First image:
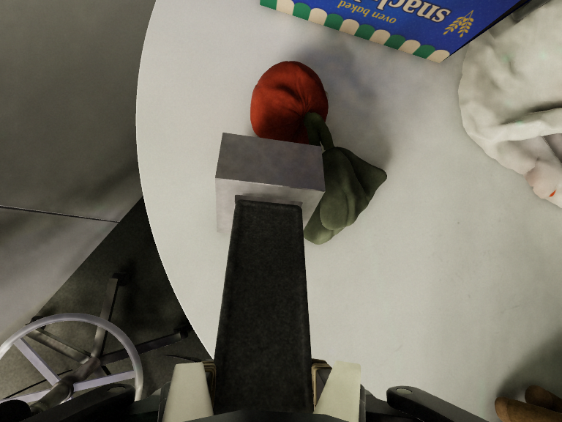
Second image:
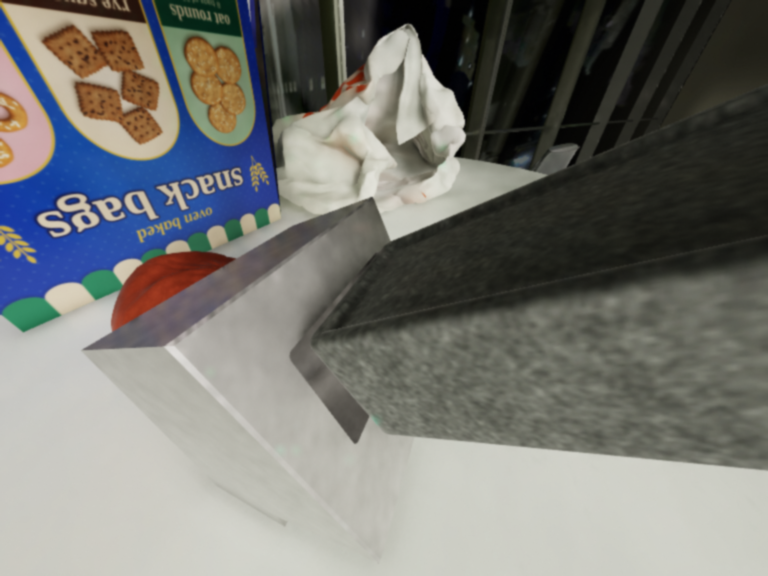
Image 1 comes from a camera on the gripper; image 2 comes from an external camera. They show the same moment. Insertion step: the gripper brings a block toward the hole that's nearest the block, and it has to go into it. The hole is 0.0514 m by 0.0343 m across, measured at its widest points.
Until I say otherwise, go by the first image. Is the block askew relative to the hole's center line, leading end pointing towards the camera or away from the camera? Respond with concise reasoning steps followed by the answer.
If it were straight, the block would be seen about 59° from end-on
It's seen about 52° from end-on
Its back end leans 59 - 52 = 7° towards the camera, so its leading end points away from the camera
Answer: Away

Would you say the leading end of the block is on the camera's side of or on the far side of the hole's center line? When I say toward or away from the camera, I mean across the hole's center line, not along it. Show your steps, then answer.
The first image: leading end at (267, 214), hole at (266, 210)
The second image: leading end at (381, 324), hole at (368, 333)
Let g be the gap along the axis, d the offset away from the first image's camera, and s the offset to the right in the first image
s ≈ 0.4 mm
In the first image it looks 3.4 mm out along the axis: 0.85 g + 0.52 d = 3.4
In the second image it looks -2.5 mm across the axis (down is positive): 0.68 d - 0.73 s = -2.5
Solving: g = 6.0 mm, d = -3.2 mm
Answer: Camera's side

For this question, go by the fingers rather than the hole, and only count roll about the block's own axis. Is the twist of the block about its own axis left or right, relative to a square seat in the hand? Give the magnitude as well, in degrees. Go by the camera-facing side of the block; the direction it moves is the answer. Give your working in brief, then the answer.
Across its leading end, its midline runs from (237, 211) to (296, 217)
Square in the fingers, that would run from (237, 213) to (296, 215)
So it's rolled about 6° right
Answer: Right, 6°

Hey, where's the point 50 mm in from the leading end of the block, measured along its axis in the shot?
(264, 274)

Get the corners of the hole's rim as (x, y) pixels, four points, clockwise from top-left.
(235, 194), (303, 201), (293, 223), (233, 217)

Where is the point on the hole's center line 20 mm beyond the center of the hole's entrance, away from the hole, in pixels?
(266, 232)

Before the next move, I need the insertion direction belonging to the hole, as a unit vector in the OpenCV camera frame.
[0.01, -0.85, 0.52]

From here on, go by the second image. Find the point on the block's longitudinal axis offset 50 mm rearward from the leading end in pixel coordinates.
(593, 282)

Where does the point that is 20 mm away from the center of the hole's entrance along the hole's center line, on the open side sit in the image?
(429, 330)

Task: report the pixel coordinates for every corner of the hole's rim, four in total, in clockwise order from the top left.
(378, 248), (410, 322), (355, 448), (287, 355)

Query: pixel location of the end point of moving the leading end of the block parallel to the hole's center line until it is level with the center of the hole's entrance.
(364, 325)

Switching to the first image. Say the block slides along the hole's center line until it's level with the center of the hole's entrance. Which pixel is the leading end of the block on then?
(267, 208)
